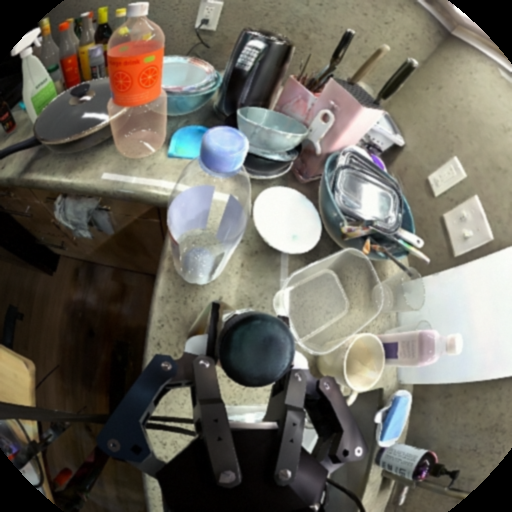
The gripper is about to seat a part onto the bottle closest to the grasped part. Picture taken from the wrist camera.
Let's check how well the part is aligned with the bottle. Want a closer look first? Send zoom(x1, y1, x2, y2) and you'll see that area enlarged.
zoom(180, 270, 310, 400)
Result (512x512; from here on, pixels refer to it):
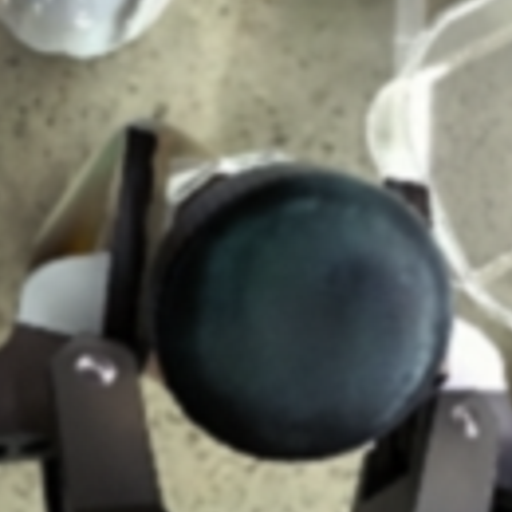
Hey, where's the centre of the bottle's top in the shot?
(264, 261)
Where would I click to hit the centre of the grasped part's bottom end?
(287, 298)
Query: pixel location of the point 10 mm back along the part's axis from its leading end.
(304, 317)
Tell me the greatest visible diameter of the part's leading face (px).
279
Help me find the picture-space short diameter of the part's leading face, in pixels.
259
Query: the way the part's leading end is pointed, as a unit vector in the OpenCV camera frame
[-0.24, 0.12, 0.96]
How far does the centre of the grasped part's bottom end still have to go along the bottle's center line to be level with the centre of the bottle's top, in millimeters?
Unclear from nearly end-on: about 0 to 15 mm. A look from the side would help.
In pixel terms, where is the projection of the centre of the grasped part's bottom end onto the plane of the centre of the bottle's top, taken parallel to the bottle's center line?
(266, 294)
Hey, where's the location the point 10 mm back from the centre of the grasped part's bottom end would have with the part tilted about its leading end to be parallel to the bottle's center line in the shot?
(308, 302)
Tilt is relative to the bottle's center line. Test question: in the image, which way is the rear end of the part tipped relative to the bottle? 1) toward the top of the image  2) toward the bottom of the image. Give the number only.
2
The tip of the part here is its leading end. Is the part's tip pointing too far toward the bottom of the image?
No
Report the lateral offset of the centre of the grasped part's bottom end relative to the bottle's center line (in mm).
5
